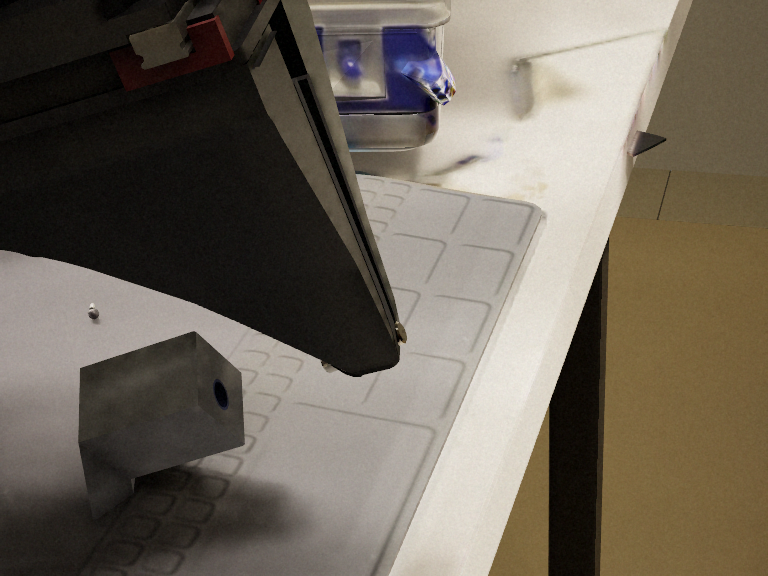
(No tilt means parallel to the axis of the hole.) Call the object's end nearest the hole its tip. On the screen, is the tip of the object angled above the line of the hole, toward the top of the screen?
No
